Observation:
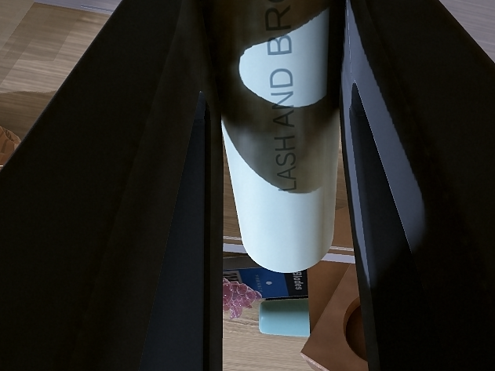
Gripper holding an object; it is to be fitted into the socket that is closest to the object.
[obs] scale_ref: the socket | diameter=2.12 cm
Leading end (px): [287, 231]
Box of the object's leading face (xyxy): [241, 194, 333, 274]
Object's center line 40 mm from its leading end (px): [276, 55]
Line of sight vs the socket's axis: 12.7°
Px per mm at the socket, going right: 3.4
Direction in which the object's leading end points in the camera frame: [0.04, 0.65, 0.76]
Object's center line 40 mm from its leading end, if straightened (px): [227, 93]
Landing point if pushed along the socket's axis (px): [330, 331]
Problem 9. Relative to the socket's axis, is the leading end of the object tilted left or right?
Left
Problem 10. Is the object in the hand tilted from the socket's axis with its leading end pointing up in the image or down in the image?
Down
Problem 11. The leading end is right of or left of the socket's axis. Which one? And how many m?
Left, 0.0144 m
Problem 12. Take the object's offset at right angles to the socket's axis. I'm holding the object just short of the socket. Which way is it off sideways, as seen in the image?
Left.
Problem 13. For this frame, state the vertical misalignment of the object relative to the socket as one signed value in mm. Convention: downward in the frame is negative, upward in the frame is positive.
-1.0 mm
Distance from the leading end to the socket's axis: 0.0145 m
